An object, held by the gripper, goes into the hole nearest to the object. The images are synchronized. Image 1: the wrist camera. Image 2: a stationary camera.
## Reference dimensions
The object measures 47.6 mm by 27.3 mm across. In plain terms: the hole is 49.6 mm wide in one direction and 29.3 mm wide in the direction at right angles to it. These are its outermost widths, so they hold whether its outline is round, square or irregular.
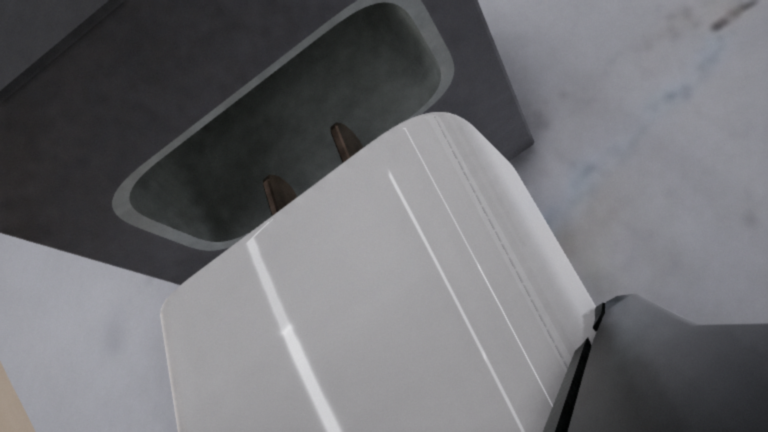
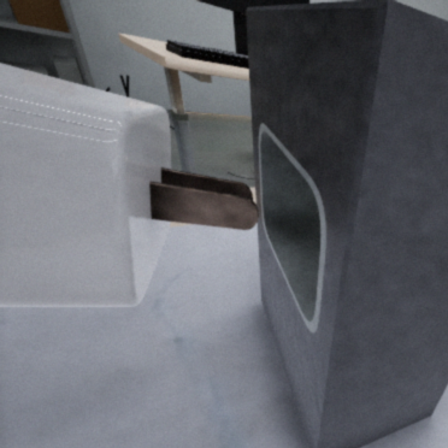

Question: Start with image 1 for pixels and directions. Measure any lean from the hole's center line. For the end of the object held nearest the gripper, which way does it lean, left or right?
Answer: left
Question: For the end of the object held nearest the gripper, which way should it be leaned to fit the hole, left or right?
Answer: right
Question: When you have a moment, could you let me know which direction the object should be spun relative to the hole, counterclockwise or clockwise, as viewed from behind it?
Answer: Clockwise
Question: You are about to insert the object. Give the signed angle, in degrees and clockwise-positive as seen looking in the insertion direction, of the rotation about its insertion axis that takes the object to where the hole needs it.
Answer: +8.1°
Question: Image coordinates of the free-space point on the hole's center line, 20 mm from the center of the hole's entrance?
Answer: (352, 239)
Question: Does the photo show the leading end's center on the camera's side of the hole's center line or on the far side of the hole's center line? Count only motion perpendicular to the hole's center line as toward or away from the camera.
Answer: Camera's side
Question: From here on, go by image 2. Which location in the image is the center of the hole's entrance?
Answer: (283, 218)
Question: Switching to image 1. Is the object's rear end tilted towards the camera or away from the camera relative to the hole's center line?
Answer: Towards
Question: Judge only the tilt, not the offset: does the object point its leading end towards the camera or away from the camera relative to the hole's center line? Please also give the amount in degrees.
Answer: 6.8 degrees away
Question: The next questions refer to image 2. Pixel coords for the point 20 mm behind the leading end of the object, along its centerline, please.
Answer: (135, 188)
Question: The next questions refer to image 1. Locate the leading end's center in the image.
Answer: (308, 153)
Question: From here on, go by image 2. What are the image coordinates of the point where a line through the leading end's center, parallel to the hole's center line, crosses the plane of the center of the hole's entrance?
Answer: (285, 206)
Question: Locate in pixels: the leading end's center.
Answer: (255, 206)
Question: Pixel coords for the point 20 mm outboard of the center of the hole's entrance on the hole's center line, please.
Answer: (181, 221)
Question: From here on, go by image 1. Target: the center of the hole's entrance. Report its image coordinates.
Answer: (295, 138)
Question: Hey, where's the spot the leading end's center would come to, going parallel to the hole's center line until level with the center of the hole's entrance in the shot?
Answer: (291, 123)
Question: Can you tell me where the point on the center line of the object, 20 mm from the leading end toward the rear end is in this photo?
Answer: (348, 265)
